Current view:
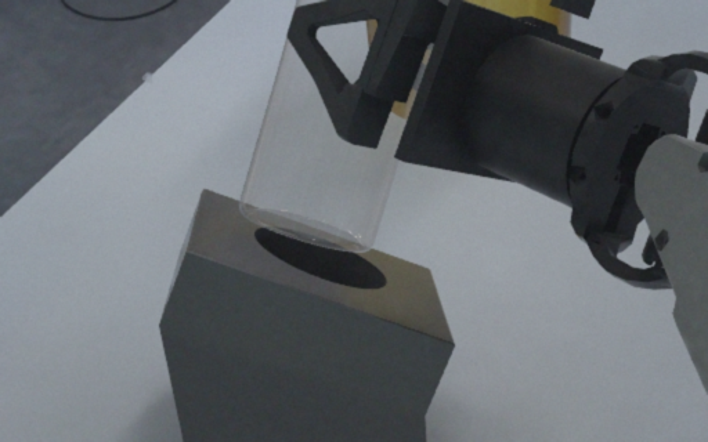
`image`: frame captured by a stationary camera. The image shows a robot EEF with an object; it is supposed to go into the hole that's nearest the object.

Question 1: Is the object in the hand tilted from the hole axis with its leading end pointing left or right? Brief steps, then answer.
Leading end at (304, 230)
50 mm back along its center line: (335, 126)
If it were straight, that would be at (343, 130)
The difference has a component of 8.7 px left
At about 2.2 px/mm, that's 8.7 / 2.2 = 4.0 mm
Its rear end leans asin(4.0 / 50) = 5° that way, so its leading end points right
=> right

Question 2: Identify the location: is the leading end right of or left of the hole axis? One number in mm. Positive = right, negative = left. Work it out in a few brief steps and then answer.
Leading end at (304, 230), hole at (321, 257)
Gap along the axis ≈ 11.3 mm
Pushed straight in, it lands at (296, 252)
Its miss has a component of 24.7 px left
Scale that way ≈ 2.14 px/mm
Offset = 24.7 / 2.14 = 11.5 mm
=> -11.5

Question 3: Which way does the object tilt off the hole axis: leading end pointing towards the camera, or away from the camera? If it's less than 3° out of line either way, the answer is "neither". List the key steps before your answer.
If it were straight, the object would be seen about 75° from end-on
It's seen about 81° from end-on
Its rear end leans 81 - 75 = 6° away from the camera, so its leading end points towards the camera
=> towards
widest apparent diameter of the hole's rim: 141 px
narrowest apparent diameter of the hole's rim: 38 px
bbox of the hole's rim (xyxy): [254, 226, 386, 289]
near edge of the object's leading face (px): (299, 241)
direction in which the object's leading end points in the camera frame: [-0.29, 0.95, 0.15]
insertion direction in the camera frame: [-0.36, 0.90, 0.23]
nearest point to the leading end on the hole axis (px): (329, 235)
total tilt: 7°
